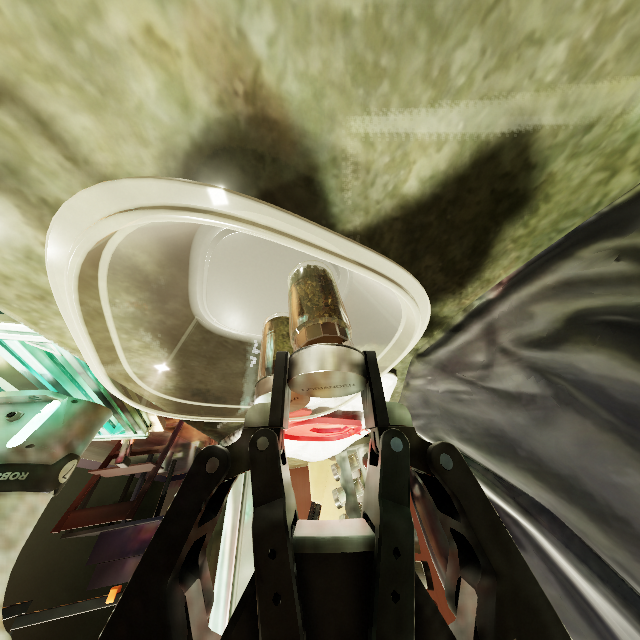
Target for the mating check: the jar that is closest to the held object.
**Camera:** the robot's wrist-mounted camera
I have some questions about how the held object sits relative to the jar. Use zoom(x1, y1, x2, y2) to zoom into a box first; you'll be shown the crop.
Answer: zoom(270, 290, 410, 430)
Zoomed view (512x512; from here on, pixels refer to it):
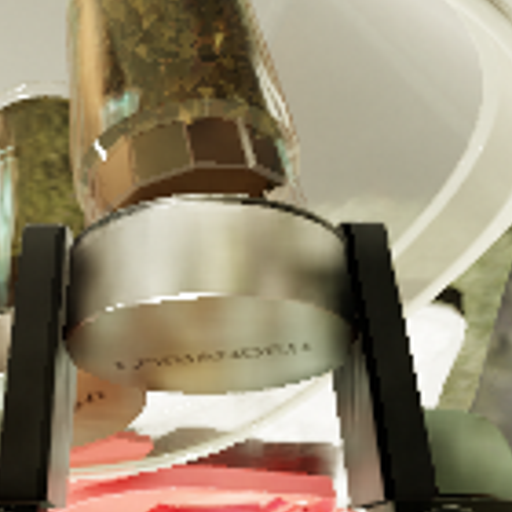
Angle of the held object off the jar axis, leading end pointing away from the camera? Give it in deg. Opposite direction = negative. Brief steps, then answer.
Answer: If it were straight, the held object would be seen about 58° from end-on
It's seen about 65° from end-on
Its tail end leans 65 - 58 = 7° away from the camera, so its leading end points toward the camera
Answer: -7
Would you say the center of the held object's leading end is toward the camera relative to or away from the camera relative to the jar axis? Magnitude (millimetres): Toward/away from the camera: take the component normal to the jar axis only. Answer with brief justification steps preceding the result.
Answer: Leading end at [208, 263], jar at [200, 237]
Gap along the axis ≈ 6.6 mm
Pushed straight on, it lands at [201, 229]
Its miss has a component of 7.2 px toward the camera
Scale that way ≈ 3.48 px/mm
Offset = 7.2 / 3.48 = 2.1 mm
Answer: 2.1 mm toward
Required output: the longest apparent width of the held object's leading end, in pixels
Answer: 285
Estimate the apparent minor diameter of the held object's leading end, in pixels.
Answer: 124
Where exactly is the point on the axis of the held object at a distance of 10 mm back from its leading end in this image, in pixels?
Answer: [210, 325]
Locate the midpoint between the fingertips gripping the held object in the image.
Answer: [207, 233]
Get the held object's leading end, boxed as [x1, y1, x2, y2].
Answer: [66, 191, 350, 316]
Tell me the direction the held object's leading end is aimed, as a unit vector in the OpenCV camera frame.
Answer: [-0.02, -0.80, 0.61]
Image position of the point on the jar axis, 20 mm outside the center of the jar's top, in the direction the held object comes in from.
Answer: [221, 348]
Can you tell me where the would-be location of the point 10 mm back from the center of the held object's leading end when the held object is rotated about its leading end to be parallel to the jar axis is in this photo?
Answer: [219, 320]
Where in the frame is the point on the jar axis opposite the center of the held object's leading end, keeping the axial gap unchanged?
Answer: [206, 271]
